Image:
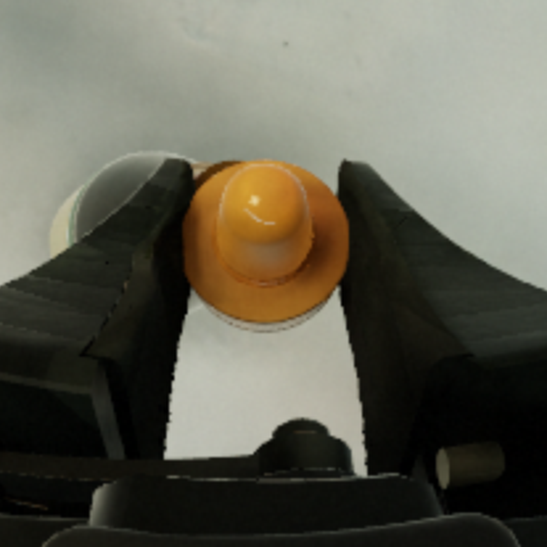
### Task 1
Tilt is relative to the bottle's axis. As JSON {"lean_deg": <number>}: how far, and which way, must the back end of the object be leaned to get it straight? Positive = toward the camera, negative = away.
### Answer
{"lean_deg": -23}
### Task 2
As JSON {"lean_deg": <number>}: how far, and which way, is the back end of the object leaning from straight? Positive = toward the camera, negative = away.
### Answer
{"lean_deg": 23}
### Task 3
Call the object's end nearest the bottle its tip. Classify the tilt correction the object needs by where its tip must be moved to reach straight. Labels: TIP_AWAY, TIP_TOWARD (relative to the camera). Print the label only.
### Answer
TIP_TOWARD
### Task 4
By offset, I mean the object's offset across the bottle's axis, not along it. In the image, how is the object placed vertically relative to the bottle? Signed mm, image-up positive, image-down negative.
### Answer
-10.0 mm
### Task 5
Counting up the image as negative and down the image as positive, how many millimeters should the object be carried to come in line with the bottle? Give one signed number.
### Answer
-10.0 mm
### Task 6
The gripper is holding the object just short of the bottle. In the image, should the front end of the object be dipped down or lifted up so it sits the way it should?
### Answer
up
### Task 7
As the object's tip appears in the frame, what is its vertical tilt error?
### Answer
Tip tilted down
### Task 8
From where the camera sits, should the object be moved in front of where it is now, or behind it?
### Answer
behind
